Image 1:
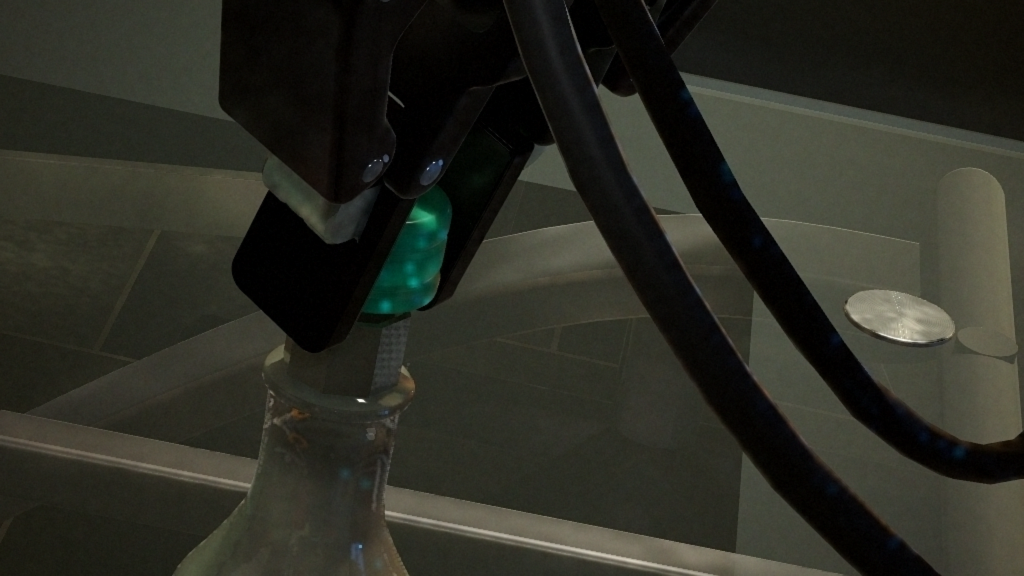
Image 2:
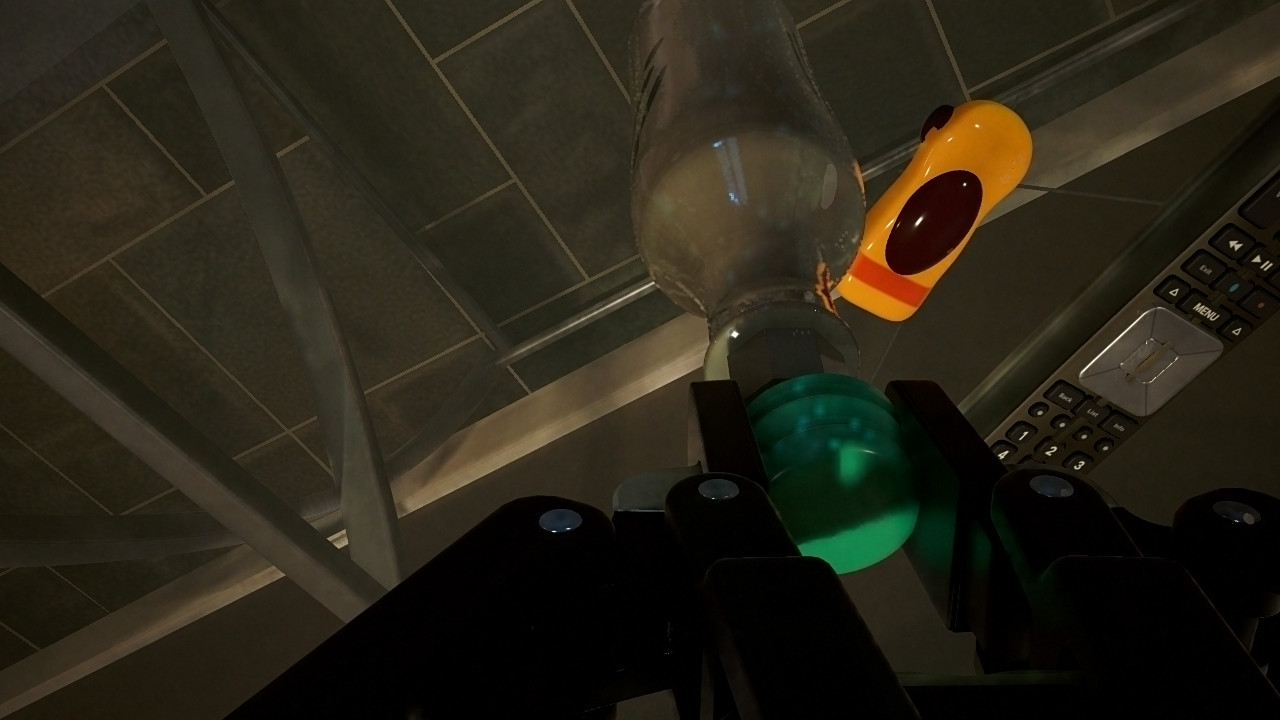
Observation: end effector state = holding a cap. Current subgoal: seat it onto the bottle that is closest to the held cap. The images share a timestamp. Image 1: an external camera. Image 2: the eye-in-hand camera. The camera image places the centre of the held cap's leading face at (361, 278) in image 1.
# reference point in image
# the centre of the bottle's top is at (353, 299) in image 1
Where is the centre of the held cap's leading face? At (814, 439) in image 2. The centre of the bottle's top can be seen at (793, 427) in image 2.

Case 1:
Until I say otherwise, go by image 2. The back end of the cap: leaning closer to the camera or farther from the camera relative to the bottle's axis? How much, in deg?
1° closer

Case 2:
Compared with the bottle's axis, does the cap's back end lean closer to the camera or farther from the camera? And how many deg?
1° closer

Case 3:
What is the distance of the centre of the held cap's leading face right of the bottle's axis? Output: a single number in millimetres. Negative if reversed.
2.8

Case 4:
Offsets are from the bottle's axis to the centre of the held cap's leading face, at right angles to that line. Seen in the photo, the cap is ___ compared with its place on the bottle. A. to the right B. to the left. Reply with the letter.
A

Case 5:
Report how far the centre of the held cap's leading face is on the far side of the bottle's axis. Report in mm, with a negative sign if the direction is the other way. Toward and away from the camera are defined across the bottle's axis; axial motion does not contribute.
-1.8

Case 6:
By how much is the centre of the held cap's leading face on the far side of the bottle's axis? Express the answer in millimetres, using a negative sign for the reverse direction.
-1.8

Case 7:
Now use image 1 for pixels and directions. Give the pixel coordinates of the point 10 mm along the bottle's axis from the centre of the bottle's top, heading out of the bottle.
(362, 247)

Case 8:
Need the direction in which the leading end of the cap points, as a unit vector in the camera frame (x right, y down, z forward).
[-0.20, 0.88, 0.44]

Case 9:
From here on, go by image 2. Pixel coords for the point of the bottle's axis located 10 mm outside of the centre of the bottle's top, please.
(802, 470)

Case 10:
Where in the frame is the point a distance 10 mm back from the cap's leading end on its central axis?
(825, 483)

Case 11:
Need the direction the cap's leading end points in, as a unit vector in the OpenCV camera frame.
[-0.02, -0.58, 0.81]

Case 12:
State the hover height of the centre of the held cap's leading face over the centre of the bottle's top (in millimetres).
5.7

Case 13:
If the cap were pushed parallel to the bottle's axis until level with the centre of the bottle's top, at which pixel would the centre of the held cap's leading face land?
(809, 415)

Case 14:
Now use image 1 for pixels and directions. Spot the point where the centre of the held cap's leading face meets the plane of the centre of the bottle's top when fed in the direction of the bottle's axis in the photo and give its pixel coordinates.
(356, 308)

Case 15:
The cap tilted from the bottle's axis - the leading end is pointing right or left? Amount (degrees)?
1° left
